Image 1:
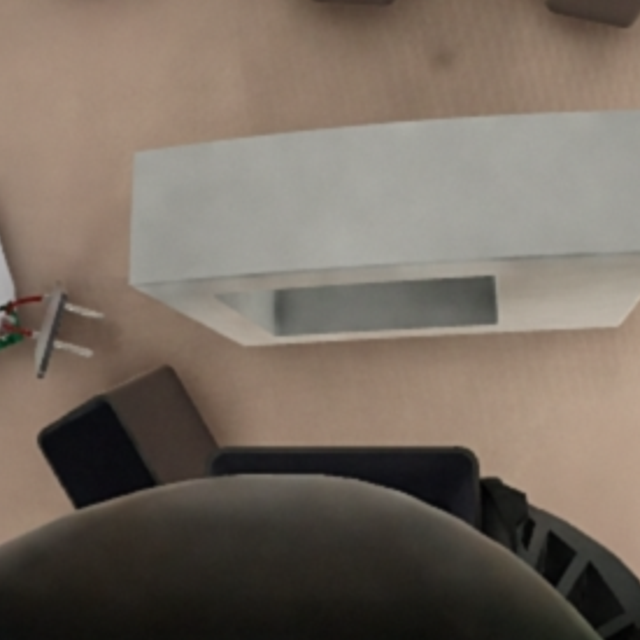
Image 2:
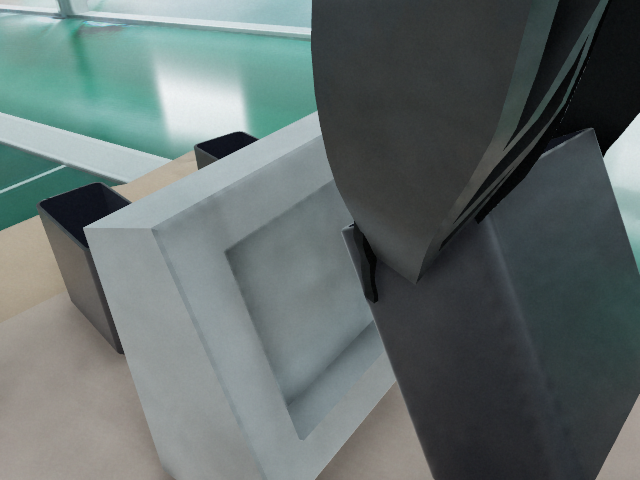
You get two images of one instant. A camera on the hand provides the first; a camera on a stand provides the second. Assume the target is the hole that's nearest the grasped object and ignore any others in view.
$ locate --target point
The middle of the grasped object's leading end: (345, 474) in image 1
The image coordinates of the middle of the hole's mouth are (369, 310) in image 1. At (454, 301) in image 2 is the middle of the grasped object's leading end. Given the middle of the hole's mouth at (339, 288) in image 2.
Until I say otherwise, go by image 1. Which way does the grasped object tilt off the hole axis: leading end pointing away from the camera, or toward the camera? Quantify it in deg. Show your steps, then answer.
If it were straight, the grasped object would be seen about 89° from end-on
It's seen about 77° from end-on
Its back end leans 89 - 77 = 12° toward the camera, so its leading end points away from the camera
Answer: 12° away
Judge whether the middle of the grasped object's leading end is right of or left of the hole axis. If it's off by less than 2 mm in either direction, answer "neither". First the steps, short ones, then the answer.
Leading end at (345, 474), hole at (369, 310)
Gap along the axis ≈ 38.1 mm
Pushed straight in, it lands at (340, 308)
Its miss has a component of 29.0 px left
Scale that way ≈ 4.29 px/mm
Offset = 29.0 / 4.29 = 6.8 mm
Answer: Left
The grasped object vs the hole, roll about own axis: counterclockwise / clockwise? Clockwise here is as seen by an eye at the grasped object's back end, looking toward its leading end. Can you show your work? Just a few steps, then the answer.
Across its leading end, its midline runs from (229, 474) to (461, 473)
Matched to the hole, that would run from (233, 477) to (461, 469)
So it's rolled about 9° clockwise
Answer: Clockwise
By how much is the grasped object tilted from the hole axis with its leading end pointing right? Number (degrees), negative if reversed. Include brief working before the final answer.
Leading end at (345, 474)
10 mm back along its center line: (344, 517)
If it were straight, that would be at (346, 518)
The difference has a component of 1.3 px left
At about 4.44 px/mm, that's 1.3 / 4.44 = 0.3 mm
Its back end leans asin(0.3 / 10) = 2° that way, so its leading end points right
Answer: 2
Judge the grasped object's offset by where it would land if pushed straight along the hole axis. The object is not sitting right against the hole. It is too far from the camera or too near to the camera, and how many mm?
Too near to the camera, by 2.9 mm.
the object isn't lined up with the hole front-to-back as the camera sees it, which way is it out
forward, toward the camera
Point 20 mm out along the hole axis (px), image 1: (372, 395)
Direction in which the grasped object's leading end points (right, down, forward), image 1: [0.00, -0.95, 0.32]
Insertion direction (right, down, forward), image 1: [-0.03, -0.99, 0.11]
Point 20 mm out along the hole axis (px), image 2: (402, 294)
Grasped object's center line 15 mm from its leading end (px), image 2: (520, 294)
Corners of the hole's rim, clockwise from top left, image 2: (223, 250), (373, 152), (417, 313), (300, 443)
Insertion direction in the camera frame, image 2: [-0.74, -0.02, 0.67]
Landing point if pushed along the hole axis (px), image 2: (321, 287)
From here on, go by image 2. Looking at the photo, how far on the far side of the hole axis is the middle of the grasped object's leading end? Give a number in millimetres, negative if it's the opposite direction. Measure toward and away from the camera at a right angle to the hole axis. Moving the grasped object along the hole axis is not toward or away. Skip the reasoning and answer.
-7.3
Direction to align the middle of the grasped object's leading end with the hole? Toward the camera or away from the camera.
Away
